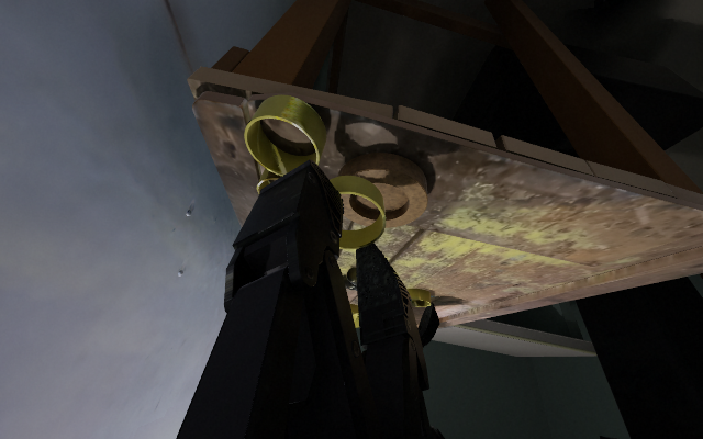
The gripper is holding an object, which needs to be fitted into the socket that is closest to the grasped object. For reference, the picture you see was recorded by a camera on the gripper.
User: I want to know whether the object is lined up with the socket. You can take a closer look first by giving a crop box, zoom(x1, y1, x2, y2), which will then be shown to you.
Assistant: zoom(260, 50, 460, 250)
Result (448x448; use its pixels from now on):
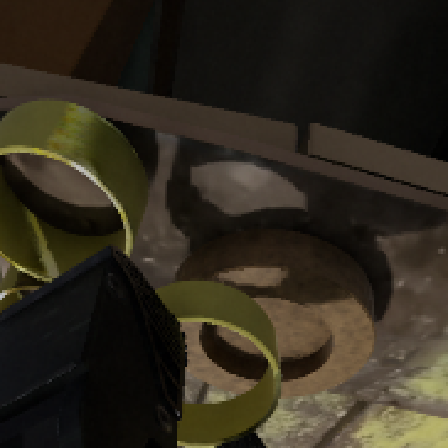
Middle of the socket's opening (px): (265, 344)
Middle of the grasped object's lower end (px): (200, 349)
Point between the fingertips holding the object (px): (198, 352)
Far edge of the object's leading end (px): (197, 406)
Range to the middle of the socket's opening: 19.8 cm
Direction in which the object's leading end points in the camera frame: [0.05, -0.64, 0.77]
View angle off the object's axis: 37°
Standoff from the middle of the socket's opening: 23 mm
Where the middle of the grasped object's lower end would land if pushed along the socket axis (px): (209, 298)

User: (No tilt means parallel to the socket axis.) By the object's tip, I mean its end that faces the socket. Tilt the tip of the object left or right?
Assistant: Right

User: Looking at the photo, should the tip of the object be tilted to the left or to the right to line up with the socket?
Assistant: To the right.

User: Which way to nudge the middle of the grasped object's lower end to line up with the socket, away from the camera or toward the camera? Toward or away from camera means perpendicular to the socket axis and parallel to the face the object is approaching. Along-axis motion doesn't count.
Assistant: Away

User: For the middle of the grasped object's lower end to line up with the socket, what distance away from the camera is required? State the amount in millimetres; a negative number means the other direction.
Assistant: 22

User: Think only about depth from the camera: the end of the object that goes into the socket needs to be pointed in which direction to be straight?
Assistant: Toward the camera

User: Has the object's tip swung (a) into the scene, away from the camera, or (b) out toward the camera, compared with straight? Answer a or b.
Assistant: a
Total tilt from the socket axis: 17°
